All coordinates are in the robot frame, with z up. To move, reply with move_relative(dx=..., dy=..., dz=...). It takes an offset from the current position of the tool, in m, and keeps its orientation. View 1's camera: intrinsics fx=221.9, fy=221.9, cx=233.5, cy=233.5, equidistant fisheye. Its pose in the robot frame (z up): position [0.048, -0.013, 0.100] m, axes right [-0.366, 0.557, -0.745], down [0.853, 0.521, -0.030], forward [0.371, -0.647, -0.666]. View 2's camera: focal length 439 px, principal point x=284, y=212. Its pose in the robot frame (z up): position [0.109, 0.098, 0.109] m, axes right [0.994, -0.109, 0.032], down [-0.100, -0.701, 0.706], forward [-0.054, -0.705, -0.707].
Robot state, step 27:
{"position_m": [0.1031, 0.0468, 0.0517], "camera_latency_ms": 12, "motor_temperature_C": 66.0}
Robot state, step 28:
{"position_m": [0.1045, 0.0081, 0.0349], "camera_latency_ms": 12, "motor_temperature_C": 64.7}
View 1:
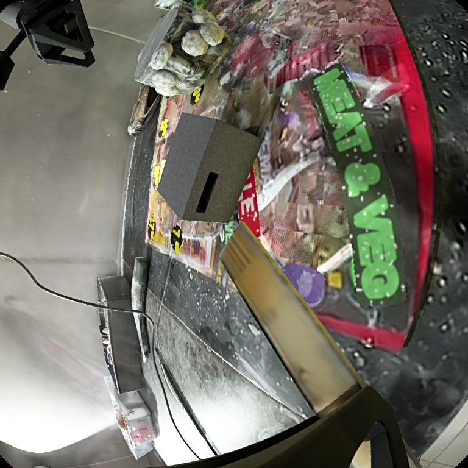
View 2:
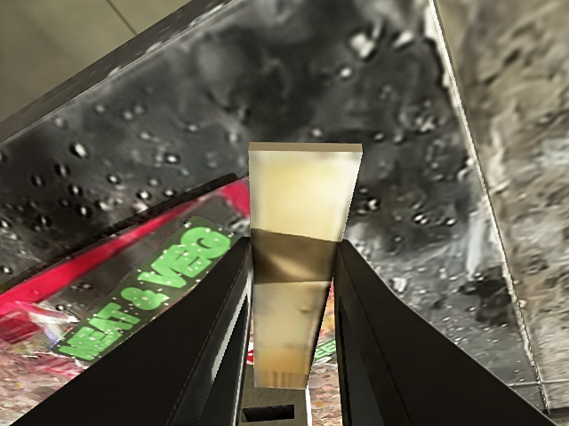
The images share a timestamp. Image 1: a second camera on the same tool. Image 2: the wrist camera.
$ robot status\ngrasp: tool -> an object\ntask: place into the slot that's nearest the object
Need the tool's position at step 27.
[0.1031, 0.0468, 0.0517]
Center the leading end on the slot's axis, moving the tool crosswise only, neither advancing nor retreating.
move_relative(dx=-0.0101, dy=0.0000, dz=-0.0018)
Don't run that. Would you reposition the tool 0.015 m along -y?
move_relative(dx=0.0000, dy=-0.0150, dz=0.0000)
